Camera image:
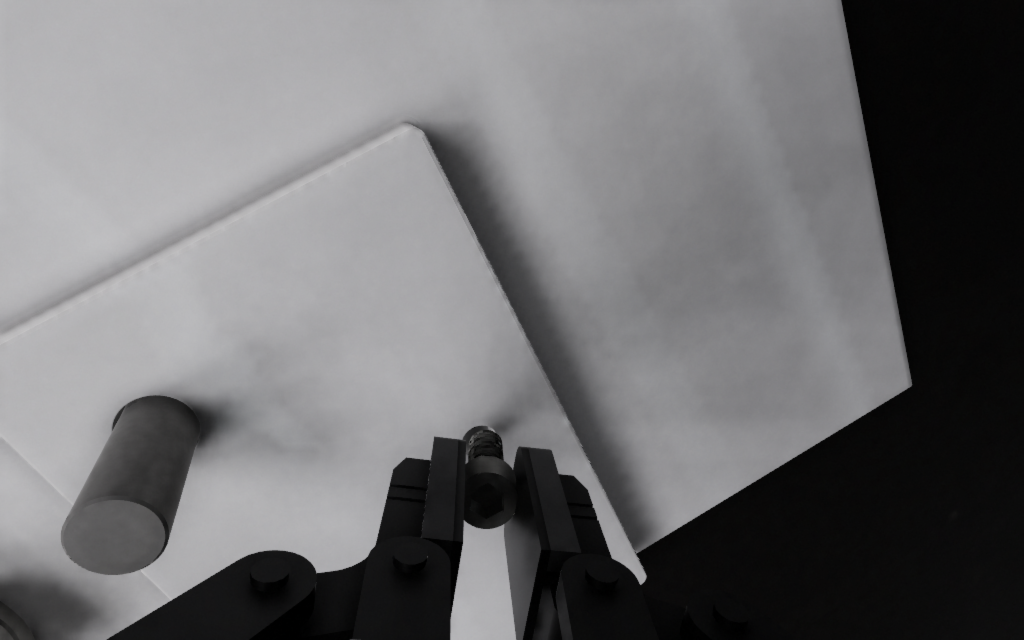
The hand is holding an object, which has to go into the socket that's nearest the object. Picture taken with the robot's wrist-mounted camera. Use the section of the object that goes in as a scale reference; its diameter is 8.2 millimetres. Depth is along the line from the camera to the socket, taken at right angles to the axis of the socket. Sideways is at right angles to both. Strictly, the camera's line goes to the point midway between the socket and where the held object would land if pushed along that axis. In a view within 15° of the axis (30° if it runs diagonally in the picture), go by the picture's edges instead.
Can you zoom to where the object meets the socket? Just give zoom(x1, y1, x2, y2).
zoom(420, 380, 600, 560)
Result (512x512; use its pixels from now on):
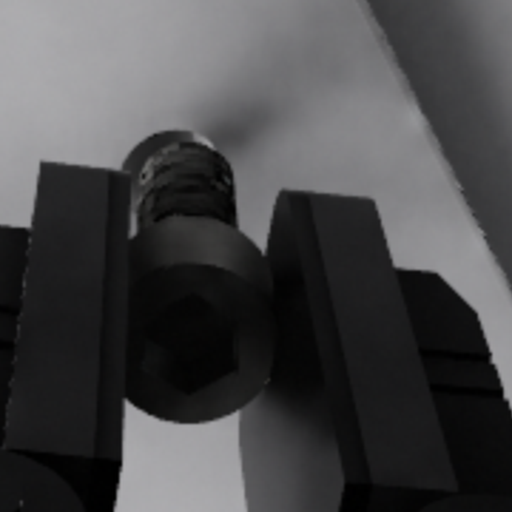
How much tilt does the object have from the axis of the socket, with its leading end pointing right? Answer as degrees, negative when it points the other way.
9
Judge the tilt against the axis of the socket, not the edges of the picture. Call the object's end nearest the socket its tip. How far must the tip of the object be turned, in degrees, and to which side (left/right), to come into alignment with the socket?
9 degrees, left
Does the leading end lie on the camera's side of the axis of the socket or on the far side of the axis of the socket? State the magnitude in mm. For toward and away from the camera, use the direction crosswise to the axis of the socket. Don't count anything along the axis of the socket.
3 mm to the camera's side
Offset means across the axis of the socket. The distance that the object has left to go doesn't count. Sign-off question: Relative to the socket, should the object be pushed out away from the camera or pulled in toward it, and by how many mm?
Out away from the camera, 3 mm
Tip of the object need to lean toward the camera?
Yes
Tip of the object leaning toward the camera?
No
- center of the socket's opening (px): x=170, y=176
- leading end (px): x=186, y=183
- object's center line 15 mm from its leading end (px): x=188, y=261
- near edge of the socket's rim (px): x=152, y=137
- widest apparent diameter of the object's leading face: 97 px
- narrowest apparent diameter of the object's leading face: 89 px
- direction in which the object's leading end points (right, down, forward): [-0.05, -0.22, 0.97]
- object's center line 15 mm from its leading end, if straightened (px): x=233, y=282
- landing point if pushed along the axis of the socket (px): x=170, y=149
